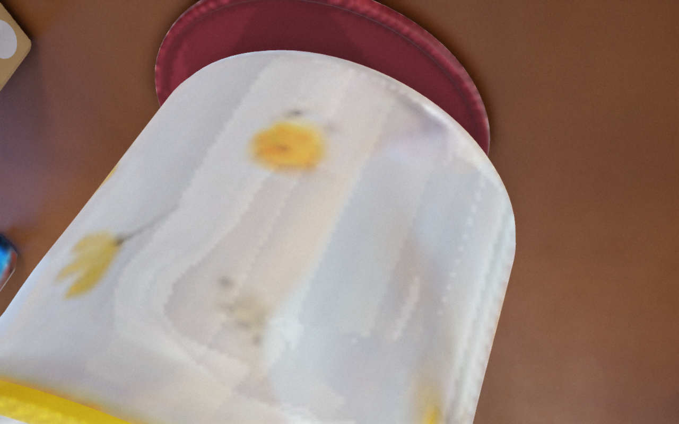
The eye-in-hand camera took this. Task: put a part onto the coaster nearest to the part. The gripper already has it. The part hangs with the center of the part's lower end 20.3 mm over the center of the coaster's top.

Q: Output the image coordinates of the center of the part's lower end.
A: (334, 195)

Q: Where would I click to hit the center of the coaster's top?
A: (316, 132)

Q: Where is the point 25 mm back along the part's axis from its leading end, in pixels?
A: (296, 274)

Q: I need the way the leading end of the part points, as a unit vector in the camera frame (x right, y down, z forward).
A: [0.34, -0.72, 0.61]

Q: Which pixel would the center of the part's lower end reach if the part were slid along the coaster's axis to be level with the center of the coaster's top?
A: (353, 134)

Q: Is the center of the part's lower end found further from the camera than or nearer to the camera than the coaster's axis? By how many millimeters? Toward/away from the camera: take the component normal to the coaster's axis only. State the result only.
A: 4 mm nearer

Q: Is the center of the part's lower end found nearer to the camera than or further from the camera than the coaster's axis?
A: Nearer

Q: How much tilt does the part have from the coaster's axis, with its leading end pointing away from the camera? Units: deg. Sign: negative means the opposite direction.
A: 3.0

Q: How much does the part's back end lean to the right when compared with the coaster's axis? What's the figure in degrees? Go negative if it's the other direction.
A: -6.4

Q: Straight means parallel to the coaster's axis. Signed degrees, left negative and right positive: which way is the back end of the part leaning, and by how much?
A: -6.4°

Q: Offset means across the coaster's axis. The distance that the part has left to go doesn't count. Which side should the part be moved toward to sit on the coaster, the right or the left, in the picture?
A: left
